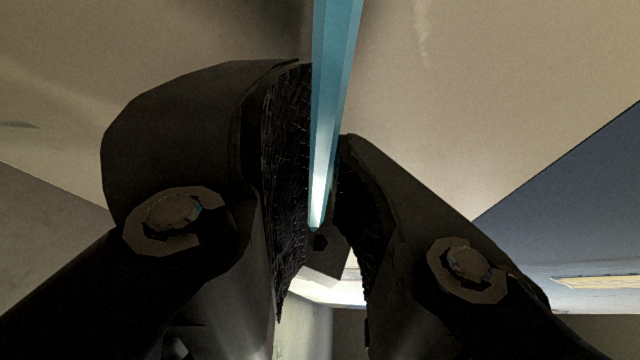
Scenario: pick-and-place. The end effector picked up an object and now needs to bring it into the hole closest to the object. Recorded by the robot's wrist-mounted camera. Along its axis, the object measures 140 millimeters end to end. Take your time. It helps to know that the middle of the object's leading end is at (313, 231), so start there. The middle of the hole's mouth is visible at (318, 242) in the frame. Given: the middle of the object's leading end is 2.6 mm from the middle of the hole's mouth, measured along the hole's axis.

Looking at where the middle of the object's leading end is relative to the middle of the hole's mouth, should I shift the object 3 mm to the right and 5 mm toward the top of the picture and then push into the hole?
Not yet. That move goes the wrong way. Tilt the object's rear end 6° toward the bottom of the picture, pivoting on its leading end. Shift the object 3 mm to the right and 5 mm toward the bottom of the picture. Then push it straight in.
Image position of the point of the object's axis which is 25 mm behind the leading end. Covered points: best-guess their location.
(315, 208)
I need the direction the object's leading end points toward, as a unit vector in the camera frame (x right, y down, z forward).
[-0.06, 0.53, 0.84]
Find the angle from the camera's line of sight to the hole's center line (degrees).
13°
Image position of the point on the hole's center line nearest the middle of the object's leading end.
(318, 241)
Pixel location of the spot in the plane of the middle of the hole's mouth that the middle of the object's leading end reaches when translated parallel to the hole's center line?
(313, 232)
